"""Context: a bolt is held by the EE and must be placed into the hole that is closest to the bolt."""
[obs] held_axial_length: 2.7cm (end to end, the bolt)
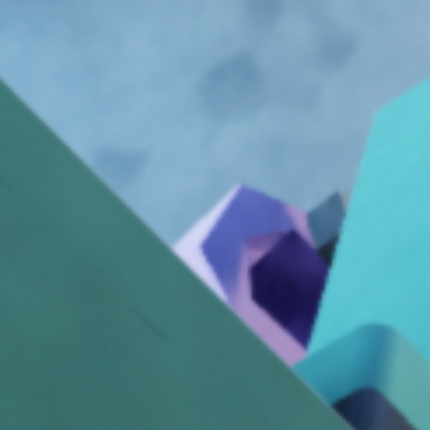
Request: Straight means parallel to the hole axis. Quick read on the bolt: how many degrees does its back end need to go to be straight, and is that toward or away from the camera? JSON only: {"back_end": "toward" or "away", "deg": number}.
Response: {"back_end": "toward", "deg": 14}
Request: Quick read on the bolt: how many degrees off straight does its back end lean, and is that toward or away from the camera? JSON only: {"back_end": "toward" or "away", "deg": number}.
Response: {"back_end": "away", "deg": 14}
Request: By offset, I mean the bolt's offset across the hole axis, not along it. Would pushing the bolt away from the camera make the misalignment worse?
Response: Yes
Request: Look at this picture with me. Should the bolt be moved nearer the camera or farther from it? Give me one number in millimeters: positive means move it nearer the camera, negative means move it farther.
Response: +2.8 mm
